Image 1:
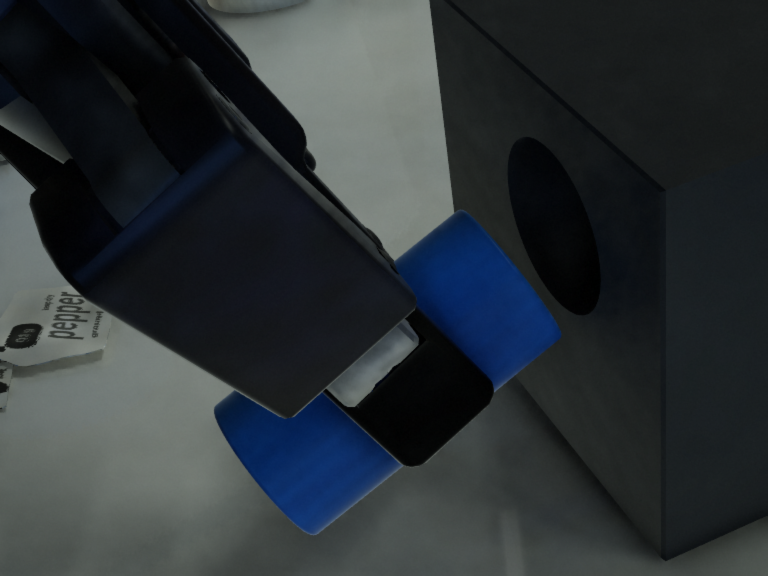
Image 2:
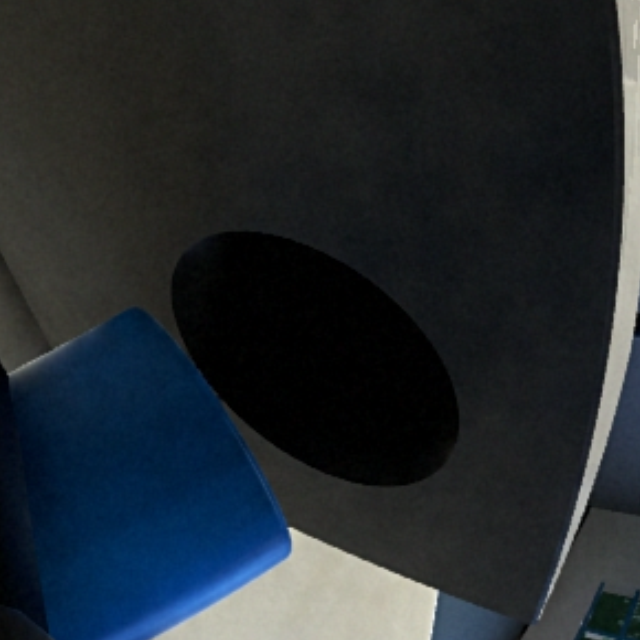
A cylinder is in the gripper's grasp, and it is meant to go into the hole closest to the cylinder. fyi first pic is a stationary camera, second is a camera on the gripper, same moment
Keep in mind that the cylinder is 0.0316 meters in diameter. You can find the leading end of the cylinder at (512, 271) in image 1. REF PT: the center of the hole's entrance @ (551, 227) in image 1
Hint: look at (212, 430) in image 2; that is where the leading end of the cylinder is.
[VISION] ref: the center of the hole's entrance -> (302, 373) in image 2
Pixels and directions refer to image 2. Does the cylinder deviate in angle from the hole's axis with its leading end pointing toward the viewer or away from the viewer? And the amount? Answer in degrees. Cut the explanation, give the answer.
15° toward
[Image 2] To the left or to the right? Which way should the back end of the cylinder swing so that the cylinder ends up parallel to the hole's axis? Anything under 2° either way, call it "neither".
right
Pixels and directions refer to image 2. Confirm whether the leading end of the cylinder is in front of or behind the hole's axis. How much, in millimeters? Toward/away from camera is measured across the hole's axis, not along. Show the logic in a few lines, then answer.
Image 2: leading end at (212, 430), hole at (302, 373)
Image 1: leading end at (512, 271), hole at (551, 227)
Let g be the gap along the axis, d the offset away from image 2's camera, and s the offset to the right in image 2
s ≈ -3.5 mm
In image 2 it looks 10.6 mm out along the axis: 0.84 g + 0.54 d + 0.02 s = 10.6
In image 1 it looks 5.2 mm across the axis (down is positive): 0.98 d - 0.22 s = 5.2
Solving: g = 9.8 mm, d = 4.5 mm
Answer: 4.5 mm behind
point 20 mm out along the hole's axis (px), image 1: (457, 262)
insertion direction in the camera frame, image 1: [0.91, -0.34, 0.24]
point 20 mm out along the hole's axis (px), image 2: (182, 514)
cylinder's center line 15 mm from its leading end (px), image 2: (88, 502)
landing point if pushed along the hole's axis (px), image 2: (264, 371)
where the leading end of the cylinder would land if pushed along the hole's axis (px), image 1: (557, 254)
